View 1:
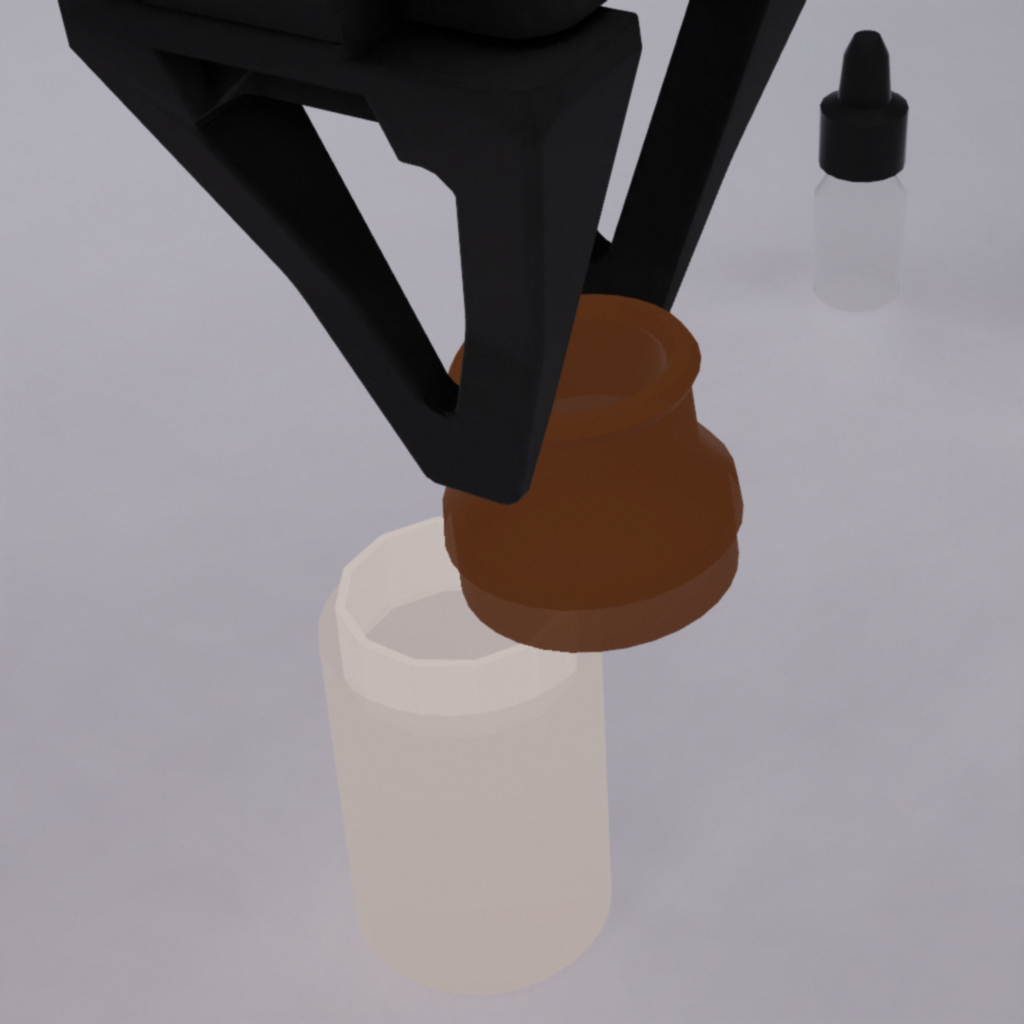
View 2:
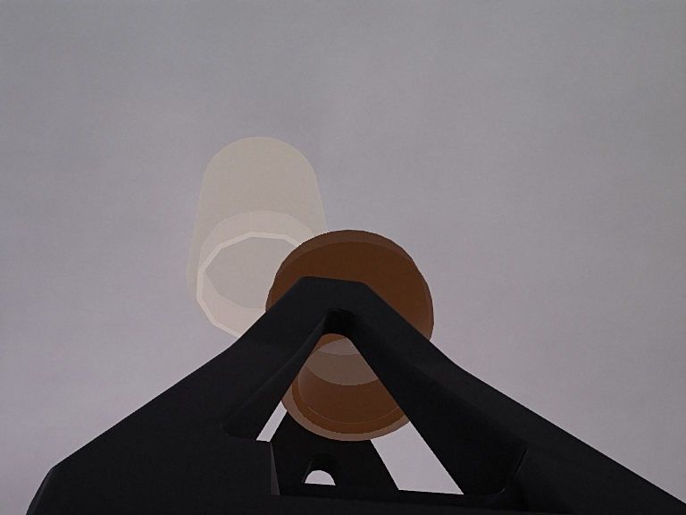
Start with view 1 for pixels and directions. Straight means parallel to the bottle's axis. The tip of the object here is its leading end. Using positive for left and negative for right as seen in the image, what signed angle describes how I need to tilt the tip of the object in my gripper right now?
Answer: 4°

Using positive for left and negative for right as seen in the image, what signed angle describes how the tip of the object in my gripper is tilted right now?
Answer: -4°

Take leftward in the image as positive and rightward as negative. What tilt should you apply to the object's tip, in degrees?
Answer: 4°

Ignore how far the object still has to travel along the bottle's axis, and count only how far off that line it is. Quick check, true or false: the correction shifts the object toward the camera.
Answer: False

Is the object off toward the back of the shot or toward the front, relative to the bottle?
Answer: Toward the front

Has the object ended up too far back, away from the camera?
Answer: No

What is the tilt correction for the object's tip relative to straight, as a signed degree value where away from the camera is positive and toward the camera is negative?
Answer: +2°

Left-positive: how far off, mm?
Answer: -20 mm

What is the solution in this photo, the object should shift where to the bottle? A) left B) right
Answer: A

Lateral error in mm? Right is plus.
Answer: 20 mm
